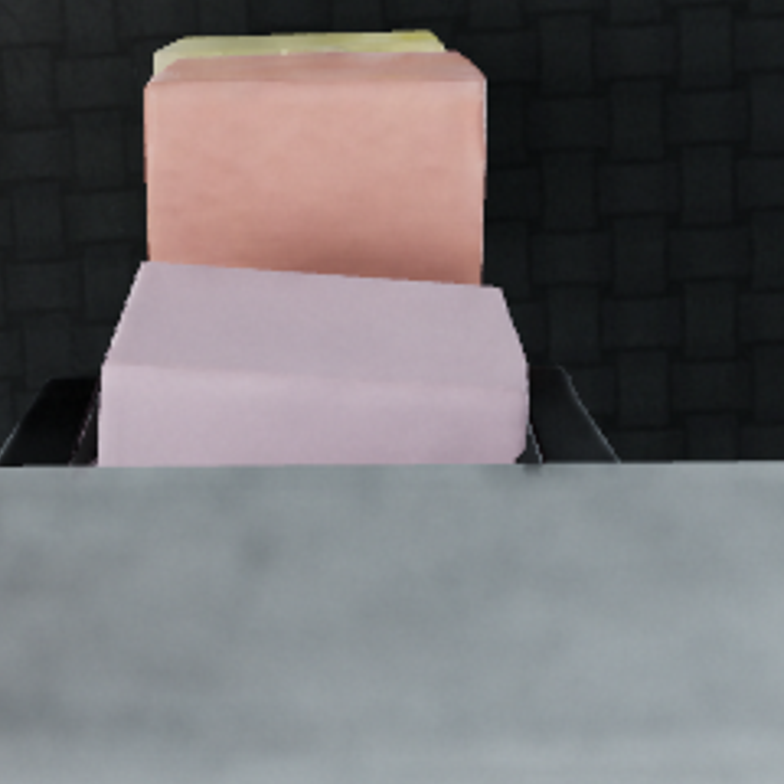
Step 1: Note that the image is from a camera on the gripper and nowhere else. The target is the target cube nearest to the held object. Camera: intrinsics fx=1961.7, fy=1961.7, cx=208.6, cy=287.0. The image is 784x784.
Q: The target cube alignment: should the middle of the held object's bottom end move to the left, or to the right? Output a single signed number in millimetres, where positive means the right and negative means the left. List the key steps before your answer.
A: Leading end at (307, 442), target cube at (315, 248)
Gap along the axis ≈ 14.9 mm
Pushed straight on, it lands at (310, 404)
Its miss has a component of 3.6 px to the left
Scale that way ≈ 9.75 px/mm
Offset = 3.6 / 9.75 = 0.4 mm
So: +0.4
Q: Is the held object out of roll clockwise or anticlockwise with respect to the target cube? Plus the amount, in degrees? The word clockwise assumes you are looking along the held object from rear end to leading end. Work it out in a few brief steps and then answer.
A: Across its leading end, its midline runs from (130, 429) to (485, 456)
Matched to the target cube, that would run from (130, 445) to (486, 440)
So it's rolled about 6° clockwise
So: Clockwise, 6 deg
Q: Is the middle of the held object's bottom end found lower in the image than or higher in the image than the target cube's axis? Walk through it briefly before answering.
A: Leading end at (307, 442), target cube at (315, 248)
Gap along the axis ≈ 14.9 mm
Pushed straight on, it lands at (310, 404)
Its miss has a component of 156.8 px toward the bottom of the picture
Scale that way ≈ 9.54 px/mm
Offset = 156.8 / 9.54 = 16.4 mm
So: Lower
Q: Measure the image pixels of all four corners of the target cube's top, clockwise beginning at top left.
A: (140, 81), (485, 72), (487, 411), (153, 415)
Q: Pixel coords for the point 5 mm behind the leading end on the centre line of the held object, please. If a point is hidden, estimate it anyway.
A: (306, 460)
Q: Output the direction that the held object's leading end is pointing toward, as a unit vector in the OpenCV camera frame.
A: [0.06, -0.25, 0.97]
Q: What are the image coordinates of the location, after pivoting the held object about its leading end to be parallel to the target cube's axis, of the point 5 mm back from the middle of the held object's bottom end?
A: (305, 457)
